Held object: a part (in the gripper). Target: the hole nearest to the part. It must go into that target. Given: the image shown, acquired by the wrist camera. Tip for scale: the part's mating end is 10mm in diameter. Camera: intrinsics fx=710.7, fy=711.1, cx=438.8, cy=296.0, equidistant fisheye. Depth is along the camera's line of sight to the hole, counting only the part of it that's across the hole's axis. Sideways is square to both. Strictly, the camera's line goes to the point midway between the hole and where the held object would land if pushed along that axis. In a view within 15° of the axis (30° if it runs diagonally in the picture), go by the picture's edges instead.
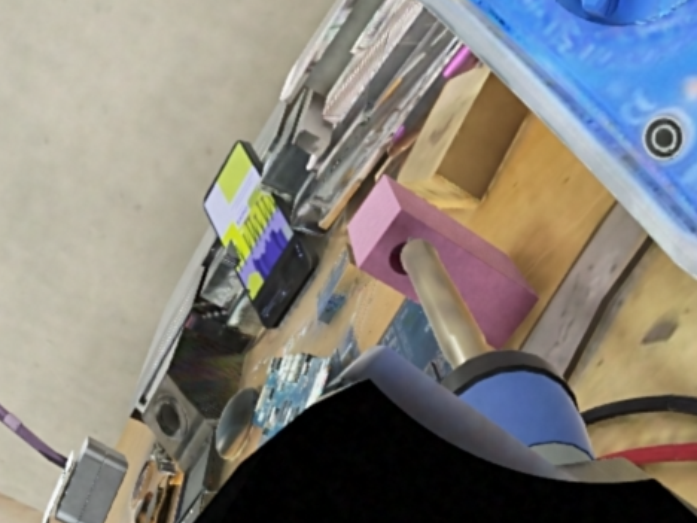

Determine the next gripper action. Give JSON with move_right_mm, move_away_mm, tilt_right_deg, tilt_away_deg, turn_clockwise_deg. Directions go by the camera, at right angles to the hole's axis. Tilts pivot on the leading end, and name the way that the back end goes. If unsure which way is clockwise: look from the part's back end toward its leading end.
{"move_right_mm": -3.3, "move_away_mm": 7.2, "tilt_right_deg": -1, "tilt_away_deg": 2, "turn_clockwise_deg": 0}
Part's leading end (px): (409, 237)
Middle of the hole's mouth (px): (406, 258)
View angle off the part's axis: 20.2 deg
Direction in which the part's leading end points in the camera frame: [-0.19, -0.38, 0.90]
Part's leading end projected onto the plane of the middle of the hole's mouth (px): (408, 234)
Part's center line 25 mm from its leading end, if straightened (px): (424, 269)
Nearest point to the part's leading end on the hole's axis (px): (408, 261)
